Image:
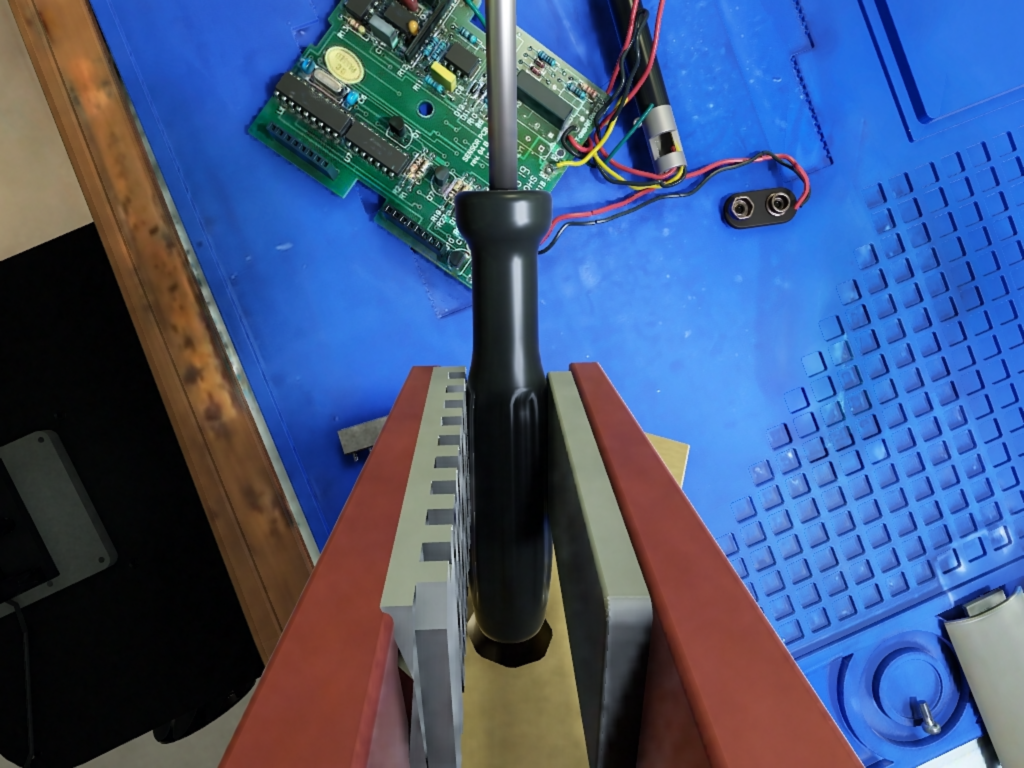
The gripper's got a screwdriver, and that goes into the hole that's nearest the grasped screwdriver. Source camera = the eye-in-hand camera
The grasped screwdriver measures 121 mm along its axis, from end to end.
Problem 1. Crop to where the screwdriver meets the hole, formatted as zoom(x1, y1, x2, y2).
zoom(250, 348, 670, 768)
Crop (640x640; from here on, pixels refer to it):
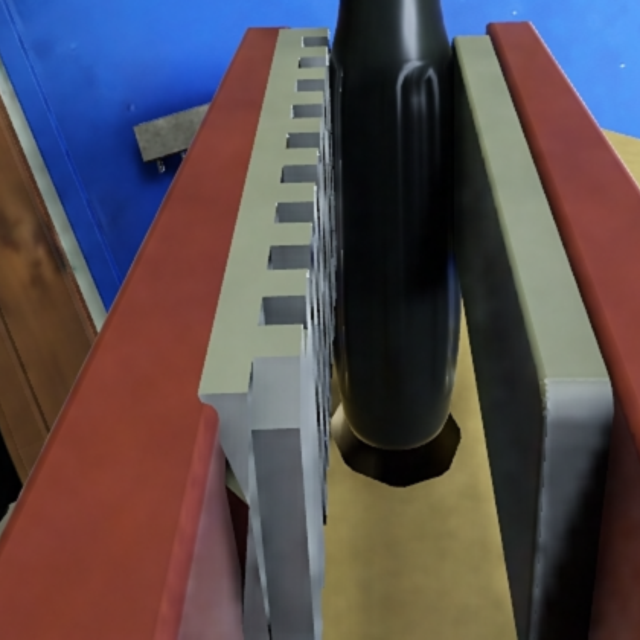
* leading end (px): [396, 423]
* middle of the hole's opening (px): [395, 429]
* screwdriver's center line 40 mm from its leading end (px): [390, 12]
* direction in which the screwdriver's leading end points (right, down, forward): [0.01, 0.95, 0.32]
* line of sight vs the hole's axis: 42°
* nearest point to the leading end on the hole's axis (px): [400, 403]
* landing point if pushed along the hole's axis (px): [392, 450]

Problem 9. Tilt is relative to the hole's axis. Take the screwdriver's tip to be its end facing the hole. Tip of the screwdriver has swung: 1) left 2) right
2

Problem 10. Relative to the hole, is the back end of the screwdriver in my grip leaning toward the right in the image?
No

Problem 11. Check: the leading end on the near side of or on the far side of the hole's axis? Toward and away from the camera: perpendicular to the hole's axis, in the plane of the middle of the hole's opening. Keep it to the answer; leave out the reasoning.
near side

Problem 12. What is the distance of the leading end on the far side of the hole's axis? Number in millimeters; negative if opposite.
-2

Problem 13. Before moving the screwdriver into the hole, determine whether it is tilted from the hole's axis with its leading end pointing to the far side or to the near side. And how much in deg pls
near side, 6°
